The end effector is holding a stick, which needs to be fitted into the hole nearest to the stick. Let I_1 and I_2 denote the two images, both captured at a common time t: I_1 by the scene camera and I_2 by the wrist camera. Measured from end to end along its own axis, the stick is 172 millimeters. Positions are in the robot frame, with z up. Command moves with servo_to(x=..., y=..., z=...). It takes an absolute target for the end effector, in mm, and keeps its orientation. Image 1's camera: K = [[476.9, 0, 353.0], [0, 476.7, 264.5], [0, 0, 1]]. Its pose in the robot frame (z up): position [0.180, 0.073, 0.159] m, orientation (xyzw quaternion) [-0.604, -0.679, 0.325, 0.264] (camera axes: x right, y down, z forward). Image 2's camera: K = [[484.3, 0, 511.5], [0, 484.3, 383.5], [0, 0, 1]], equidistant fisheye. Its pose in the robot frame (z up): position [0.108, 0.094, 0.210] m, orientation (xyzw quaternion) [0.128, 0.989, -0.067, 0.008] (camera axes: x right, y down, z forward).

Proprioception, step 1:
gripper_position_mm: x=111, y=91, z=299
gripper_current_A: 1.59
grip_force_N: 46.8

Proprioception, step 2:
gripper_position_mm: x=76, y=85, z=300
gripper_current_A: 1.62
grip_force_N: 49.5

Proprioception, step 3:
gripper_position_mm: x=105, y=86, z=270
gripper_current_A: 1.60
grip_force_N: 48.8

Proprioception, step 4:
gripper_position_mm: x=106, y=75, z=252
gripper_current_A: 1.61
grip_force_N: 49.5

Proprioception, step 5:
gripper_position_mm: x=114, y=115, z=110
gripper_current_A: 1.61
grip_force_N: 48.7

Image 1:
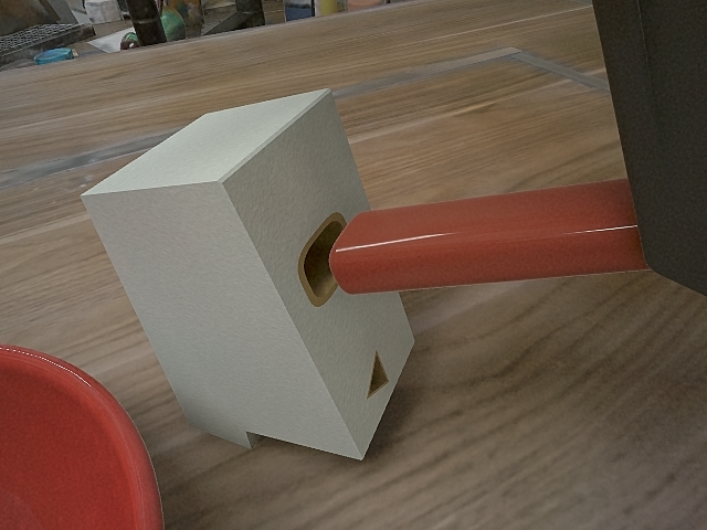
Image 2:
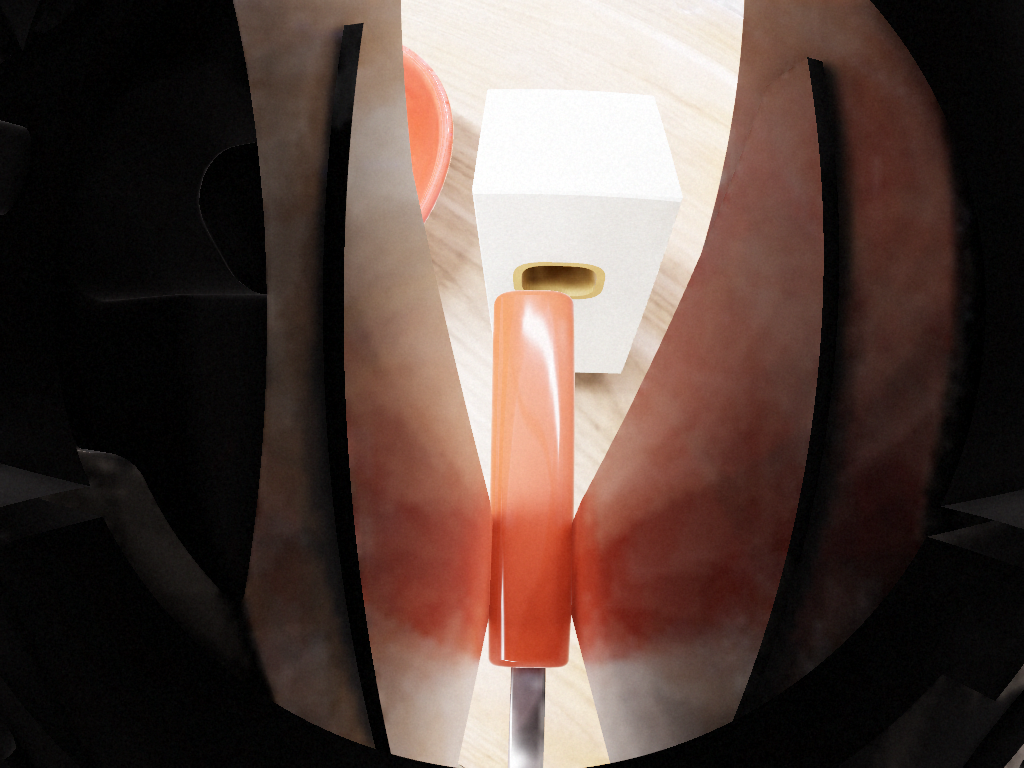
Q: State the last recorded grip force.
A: 48.7 N
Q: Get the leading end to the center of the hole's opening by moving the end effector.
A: servo_to(x=105, y=109, z=101)
